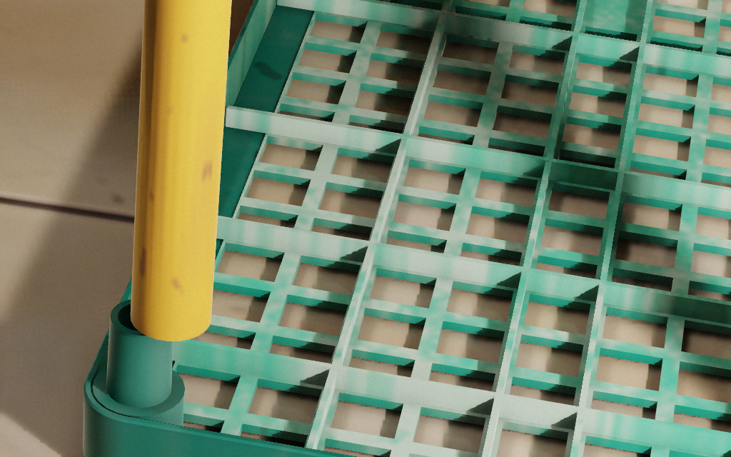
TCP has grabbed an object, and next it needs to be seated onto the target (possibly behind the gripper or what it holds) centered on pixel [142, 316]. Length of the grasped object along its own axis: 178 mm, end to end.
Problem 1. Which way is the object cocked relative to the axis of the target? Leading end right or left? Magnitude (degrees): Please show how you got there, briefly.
Leading end at (170, 317)
50 mm back along its center line: (180, 141)
If it were straight, that would be at (179, 143)
The difference has a component of 0.3 px right
At about 4.32 px/mm, that's 0.3 / 4.32 = 0.1 mm
Its rear end leans asin(0.1 / 50) = 0° that way
=> 0°
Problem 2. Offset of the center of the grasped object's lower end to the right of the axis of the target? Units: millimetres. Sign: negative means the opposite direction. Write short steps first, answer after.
Leading end at (170, 317), target at (142, 316)
Gap along the axis ≈ 5.3 mm
Pushed straight on, it lands at (169, 335)
Its miss has a component of 28.7 px right
Scale that way ≈ 4.09 px/mm
Offset = 28.7 / 4.09 = 7.0 mm
=> 7.0
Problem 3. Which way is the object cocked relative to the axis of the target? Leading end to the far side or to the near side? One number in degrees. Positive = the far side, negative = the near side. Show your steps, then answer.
Leading end at (170, 317)
50 mm back along its center line: (180, 141)
If it were straight, that would be at (179, 143)
The difference has a component of 2.1 px to the far side
At about 2.3 px/mm, that's 2.1 / 2.3 = 0.9 mm
Its rear end leans asin(0.9 / 50) = 1° that way, so its leading end points to the near side
=> -1
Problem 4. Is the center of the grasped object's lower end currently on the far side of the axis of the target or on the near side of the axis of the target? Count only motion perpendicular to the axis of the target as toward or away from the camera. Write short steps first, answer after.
Leading end at (170, 317), target at (142, 316)
Gap along the axis ≈ 5.3 mm
Pushed straight on, it lands at (169, 335)
Its miss has a component of 17.4 px to the near side
Scale that way ≈ 2.42 px/mm
Offset = 17.4 / 2.42 = 7.2 mm
=> near side
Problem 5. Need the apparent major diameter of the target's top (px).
64 px
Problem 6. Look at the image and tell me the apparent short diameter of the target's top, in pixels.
37 px
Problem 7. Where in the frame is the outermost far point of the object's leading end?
(171, 294)
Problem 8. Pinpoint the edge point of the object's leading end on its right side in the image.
(211, 319)
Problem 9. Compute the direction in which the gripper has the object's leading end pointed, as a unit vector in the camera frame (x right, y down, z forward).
[-0.09, 0.84, 0.54]
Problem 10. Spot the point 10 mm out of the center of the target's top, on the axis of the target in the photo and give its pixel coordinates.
(143, 283)
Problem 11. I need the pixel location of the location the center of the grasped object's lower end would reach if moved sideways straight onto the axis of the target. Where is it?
(142, 299)
